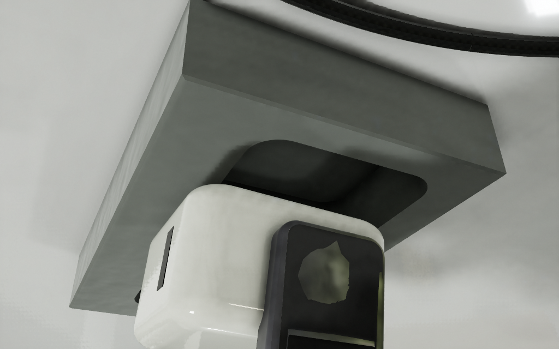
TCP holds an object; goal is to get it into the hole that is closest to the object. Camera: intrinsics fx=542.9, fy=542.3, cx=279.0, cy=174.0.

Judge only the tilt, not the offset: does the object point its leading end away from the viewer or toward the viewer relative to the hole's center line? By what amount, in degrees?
Toward, 5°
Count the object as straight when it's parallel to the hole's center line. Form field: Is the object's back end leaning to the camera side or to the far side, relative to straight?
The back end leans 5° to the far side.
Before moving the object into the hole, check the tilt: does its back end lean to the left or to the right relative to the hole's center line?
Left
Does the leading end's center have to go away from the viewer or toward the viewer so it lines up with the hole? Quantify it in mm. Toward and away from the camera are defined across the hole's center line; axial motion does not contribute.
Away, 3 mm
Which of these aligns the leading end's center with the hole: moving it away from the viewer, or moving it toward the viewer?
Away
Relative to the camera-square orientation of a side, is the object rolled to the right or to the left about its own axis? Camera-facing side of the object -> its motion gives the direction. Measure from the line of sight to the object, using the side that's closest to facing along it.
Right
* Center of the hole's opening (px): (306, 206)
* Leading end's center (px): (262, 228)
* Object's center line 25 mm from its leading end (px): (251, 336)
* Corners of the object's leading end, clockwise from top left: (204, 171), (388, 221), (301, 267), (154, 235)
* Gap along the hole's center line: 7 mm
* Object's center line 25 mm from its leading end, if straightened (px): (261, 334)
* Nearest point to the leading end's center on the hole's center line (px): (307, 233)
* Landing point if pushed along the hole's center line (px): (262, 201)
